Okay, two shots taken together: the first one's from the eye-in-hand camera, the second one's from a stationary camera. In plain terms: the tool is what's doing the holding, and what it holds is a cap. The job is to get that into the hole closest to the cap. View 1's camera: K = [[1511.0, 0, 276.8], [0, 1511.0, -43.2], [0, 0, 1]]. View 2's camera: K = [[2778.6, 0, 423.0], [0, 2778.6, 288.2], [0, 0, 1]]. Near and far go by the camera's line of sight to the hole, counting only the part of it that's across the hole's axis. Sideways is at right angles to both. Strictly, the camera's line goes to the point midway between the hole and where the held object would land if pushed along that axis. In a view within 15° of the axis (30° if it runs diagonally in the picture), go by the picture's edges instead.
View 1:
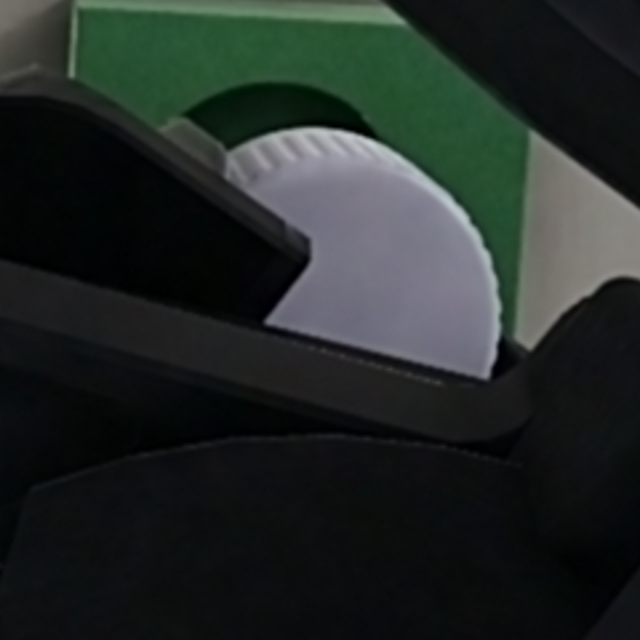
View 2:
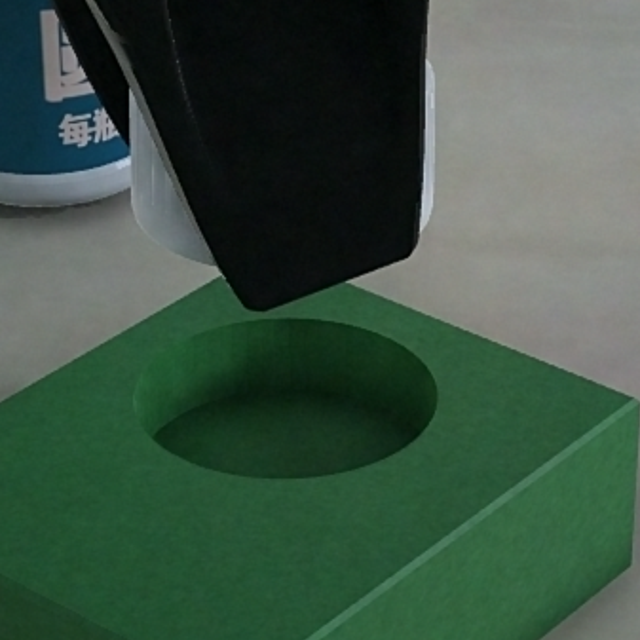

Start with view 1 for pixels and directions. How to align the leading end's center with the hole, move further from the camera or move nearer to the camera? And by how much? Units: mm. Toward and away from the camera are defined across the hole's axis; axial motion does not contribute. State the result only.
Nearer, 0.4 mm

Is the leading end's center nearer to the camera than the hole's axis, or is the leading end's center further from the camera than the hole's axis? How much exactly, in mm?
Further, 0.4 mm

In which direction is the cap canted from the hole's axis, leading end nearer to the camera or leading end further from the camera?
Further

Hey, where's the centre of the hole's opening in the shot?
(270, 224)

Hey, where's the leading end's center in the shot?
(307, 283)

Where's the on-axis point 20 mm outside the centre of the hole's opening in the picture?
(295, 264)

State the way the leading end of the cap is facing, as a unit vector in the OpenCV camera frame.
[-0.14, -0.03, 0.99]

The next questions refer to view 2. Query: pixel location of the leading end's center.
(282, 206)

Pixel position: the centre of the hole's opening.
(286, 394)

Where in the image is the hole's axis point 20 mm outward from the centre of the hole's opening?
(284, 253)

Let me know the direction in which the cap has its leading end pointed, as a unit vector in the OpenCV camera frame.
[-0.02, 0.89, 0.46]

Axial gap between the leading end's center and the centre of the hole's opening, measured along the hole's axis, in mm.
26.7 mm

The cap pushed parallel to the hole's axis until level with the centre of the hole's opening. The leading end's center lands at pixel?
(285, 396)

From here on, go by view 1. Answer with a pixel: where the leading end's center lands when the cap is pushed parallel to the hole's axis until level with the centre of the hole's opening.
(272, 227)
